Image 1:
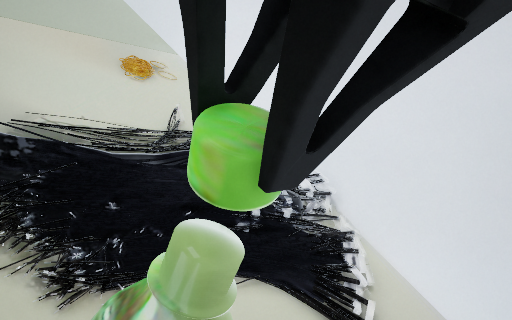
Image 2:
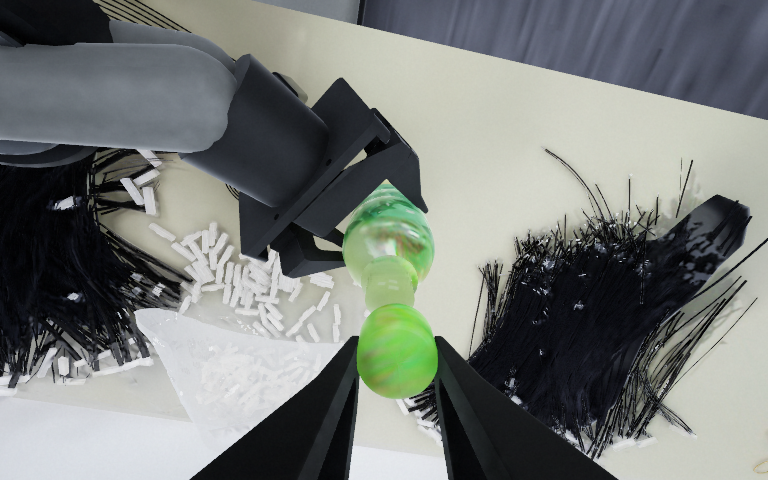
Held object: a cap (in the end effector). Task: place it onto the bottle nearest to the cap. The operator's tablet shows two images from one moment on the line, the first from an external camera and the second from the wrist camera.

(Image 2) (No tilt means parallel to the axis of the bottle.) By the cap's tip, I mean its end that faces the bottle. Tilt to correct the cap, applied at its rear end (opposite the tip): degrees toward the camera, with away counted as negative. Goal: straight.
-15°
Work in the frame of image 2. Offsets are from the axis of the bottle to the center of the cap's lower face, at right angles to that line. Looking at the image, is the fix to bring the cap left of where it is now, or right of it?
The fix is to bring it left.
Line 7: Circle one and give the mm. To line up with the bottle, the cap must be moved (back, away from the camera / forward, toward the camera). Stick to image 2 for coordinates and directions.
Forward, toward the camera, 2.9 mm
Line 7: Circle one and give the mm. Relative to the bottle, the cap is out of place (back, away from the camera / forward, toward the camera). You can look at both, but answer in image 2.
Back, away from the camera, 2.9 mm
